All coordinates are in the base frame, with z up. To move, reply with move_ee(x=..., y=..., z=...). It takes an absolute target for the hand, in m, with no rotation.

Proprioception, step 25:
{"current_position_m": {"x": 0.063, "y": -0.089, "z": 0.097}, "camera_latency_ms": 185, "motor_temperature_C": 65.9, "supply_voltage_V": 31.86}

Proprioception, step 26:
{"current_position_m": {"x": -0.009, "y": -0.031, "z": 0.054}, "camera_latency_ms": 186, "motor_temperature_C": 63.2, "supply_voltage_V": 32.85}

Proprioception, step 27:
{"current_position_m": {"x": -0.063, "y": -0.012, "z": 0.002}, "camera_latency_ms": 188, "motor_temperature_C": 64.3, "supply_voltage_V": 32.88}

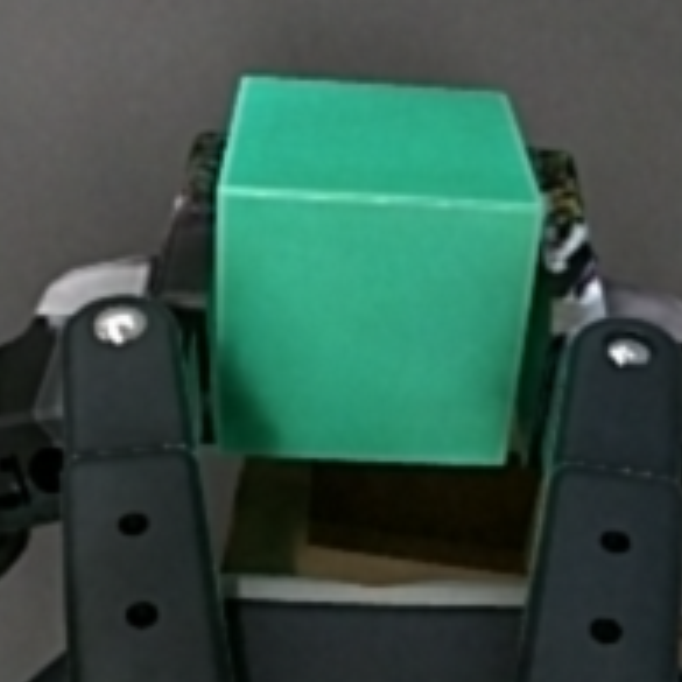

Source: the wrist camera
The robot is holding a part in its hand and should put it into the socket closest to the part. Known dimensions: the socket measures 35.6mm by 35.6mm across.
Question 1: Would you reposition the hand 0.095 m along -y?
move_ee(x=-0.063, y=-0.107, z=0.002)
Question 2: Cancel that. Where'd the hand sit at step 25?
{"x": 0.063, "y": -0.089, "z": 0.097}
